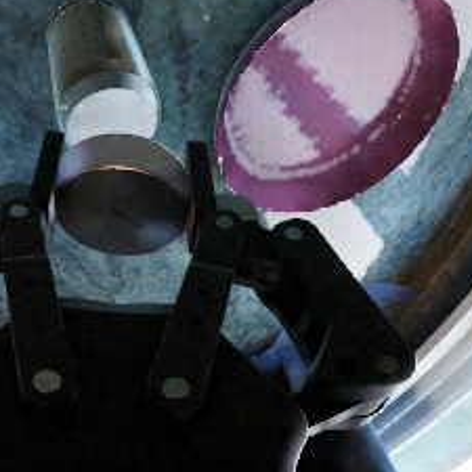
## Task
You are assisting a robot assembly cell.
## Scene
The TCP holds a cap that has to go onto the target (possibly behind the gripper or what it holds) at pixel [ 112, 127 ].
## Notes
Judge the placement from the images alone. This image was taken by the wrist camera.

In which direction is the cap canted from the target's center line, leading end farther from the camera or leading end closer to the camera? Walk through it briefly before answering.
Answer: Leading end at (122, 183)
10 mm back along its center line: (119, 204)
If it were straight, that would be at (128, 204)
The difference has a component of 1.2 px closer to the camera
At about 2.03 px/mm, that's 1.2 / 2.03 = 0.6 mm
Its rear end leans asin(0.6 / 10) = 3° that way, so its leading end points farther from the camera
=> Farther

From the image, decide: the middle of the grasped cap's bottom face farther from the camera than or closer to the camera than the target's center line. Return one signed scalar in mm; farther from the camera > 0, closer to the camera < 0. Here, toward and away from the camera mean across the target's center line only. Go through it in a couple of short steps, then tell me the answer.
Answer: Leading end at (122, 183), target at (112, 127)
Gap along the axis ≈ 37.9 mm
Pushed straight on, it lands at (105, 116)
Its miss has a component of 12.6 px closer to the camera
Scale that way ≈ 1.94 px/mm
Offset = 12.6 / 1.94 = 6.5 mm
=> -6.5

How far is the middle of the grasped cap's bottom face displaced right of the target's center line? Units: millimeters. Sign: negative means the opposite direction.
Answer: -1.8

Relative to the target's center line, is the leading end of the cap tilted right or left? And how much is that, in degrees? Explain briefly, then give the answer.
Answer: Leading end at (122, 183)
10 mm back along its center line: (119, 204)
If it were straight, that would be at (128, 204)
The difference has a component of 8.0 px left
At about 3.11 px/mm, that's 8.0 / 3.11 = 2.6 mm
Its rear end leans asin(2.6 / 10) = 15° that way, so its leading end points right
=> 15 deg right
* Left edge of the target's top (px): (63, 139)
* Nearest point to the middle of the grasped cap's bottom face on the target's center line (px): (131, 194)
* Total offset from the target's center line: 6.7 mm
